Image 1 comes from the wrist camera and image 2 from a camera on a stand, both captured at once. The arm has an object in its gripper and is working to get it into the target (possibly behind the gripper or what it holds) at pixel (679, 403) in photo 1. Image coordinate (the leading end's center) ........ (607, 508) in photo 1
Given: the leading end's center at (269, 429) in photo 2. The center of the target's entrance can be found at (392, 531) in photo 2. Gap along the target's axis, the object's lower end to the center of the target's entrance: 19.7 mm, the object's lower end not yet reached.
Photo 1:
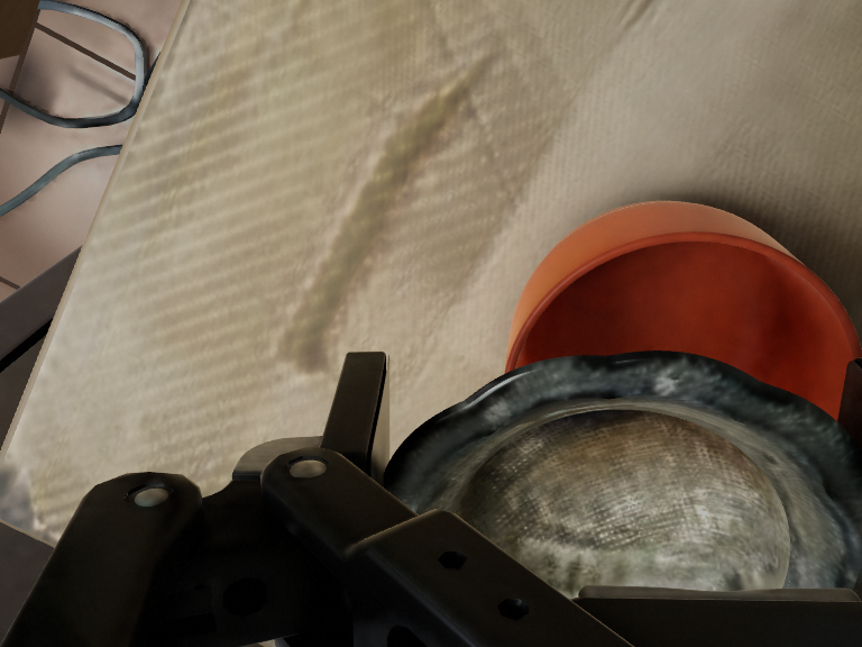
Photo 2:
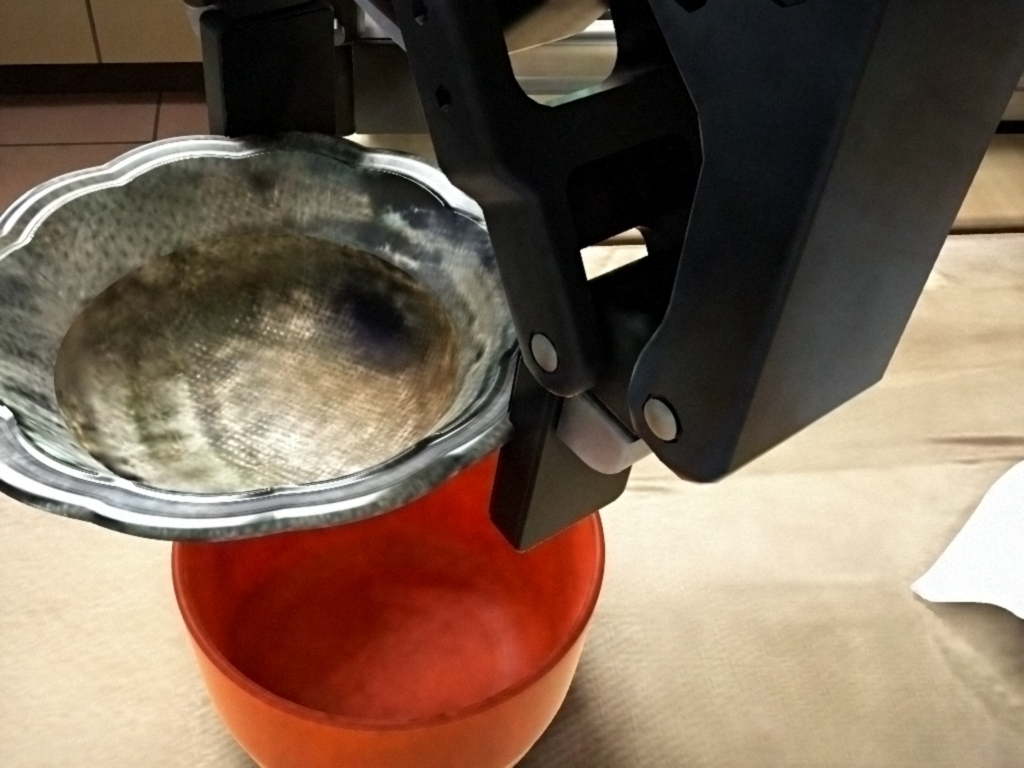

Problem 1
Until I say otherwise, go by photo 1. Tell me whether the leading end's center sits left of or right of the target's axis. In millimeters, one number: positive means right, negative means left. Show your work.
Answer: Leading end at (607, 508), target at (679, 403)
Gap along the axis ≈ 19.7 mm
Pushed straight in, it lands at (598, 456)
Its miss has a component of 92.6 px left
Scale that way ≈ 4.76 px/mm
Offset = 92.6 / 4.76 = 19.5 mm
Answer: -19.5
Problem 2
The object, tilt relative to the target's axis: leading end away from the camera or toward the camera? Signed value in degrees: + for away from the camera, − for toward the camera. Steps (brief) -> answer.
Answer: Leading end at (607, 508)
20 mm back along its center line: (616, 572)
If it were straight, that would be at (618, 573)
The difference has a component of 1.1 px toward the camera
At about 4.69 px/mm, that's 1.1 / 4.69 = 0.2 mm
Its back end leans asin(0.2 / 20) = 1° that way, so its leading end points away from the camera
Answer: 1
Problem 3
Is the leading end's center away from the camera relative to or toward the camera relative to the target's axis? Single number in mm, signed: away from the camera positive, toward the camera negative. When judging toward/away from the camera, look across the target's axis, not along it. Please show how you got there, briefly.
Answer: Photo 1: leading end at (607, 508), target at (679, 403)
Photo 2: leading end at (269, 429), target at (392, 531)
Let g be the gap along the axis, d the offset away from photo 1's camera, and s the offset to the right in photo 1
s ≈ -19.4 mm
In photo 1 it looks 14.8 mm out along the axis: 0.49 g + 0.87 d + 0.09 s = 14.8
In photo 2 it looks 16.9 mm out along the axis: 0.61 g - 0.61 d - 0.51 s = 16.9
Solving: g = 19.5 mm, d = 8.0 mm
Answer: 8.0
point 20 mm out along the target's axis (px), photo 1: (698, 452)
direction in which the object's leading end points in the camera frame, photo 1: [0.10, -0.38, 0.92]
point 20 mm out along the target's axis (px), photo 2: (392, 455)
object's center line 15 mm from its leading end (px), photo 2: (261, 362)
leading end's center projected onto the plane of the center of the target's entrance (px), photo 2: (278, 504)
